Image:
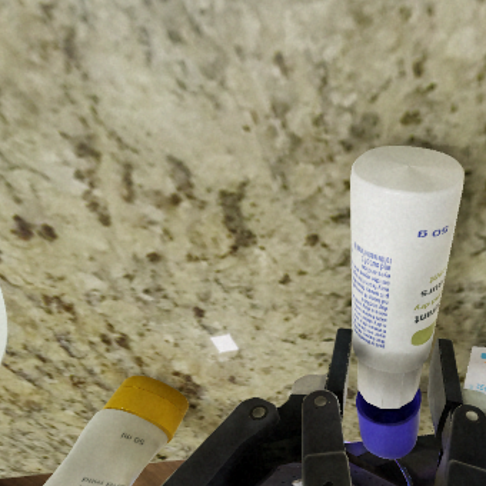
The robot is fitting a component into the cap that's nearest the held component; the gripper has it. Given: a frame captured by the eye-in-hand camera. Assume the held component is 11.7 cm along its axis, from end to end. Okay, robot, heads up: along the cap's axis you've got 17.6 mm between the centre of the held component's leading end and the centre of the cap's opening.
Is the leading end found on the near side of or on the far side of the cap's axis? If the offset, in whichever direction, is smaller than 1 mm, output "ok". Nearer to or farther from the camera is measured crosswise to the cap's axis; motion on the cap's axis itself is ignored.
Near side

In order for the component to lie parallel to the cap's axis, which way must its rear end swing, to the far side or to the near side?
Far side

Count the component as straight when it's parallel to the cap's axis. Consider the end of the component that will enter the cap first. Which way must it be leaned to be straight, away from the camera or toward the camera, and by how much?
Toward the camera, 6°

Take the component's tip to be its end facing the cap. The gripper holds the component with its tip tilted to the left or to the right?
The tip is tilted to the left.

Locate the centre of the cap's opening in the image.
(388, 397)

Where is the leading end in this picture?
(387, 381)

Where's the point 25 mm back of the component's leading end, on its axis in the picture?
(390, 351)

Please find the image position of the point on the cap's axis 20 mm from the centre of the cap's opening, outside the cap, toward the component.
(388, 373)

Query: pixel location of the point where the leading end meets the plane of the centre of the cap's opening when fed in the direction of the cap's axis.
(388, 402)
